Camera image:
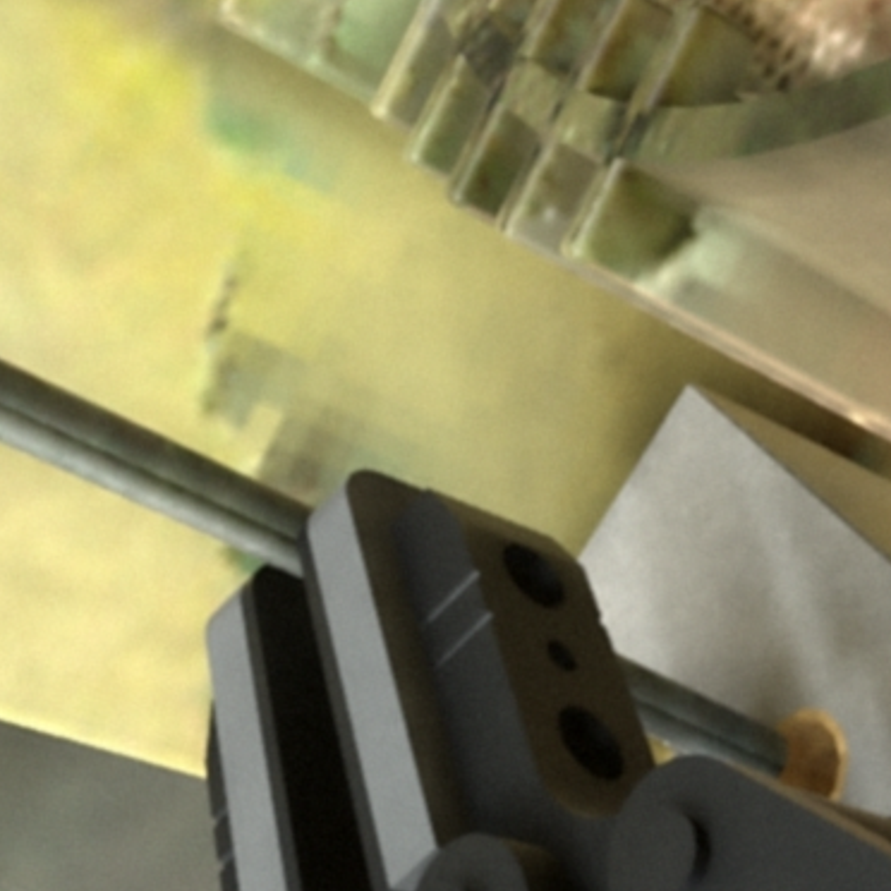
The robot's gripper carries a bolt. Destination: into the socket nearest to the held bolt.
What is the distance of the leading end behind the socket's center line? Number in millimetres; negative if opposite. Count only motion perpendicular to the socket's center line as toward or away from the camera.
+4.8
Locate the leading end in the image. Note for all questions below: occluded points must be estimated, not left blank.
[768, 757]
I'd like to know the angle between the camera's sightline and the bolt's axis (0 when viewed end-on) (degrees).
46.9°
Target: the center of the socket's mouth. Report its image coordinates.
[800, 770]
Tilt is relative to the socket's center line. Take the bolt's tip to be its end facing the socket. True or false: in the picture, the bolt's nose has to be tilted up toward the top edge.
True
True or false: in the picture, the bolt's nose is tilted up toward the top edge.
False
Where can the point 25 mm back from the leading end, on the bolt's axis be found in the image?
[590, 675]
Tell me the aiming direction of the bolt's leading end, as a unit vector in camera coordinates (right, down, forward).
[0.72, 0.45, 0.53]
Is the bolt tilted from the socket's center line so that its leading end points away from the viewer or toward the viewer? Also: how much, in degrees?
Toward, 0.3°
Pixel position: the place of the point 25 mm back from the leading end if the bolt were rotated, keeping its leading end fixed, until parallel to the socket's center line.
[585, 691]
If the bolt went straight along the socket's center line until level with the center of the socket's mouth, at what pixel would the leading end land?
[769, 757]
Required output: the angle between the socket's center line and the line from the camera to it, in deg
45.5°
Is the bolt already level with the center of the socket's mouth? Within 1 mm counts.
Yes
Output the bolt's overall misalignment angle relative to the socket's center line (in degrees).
3.6°
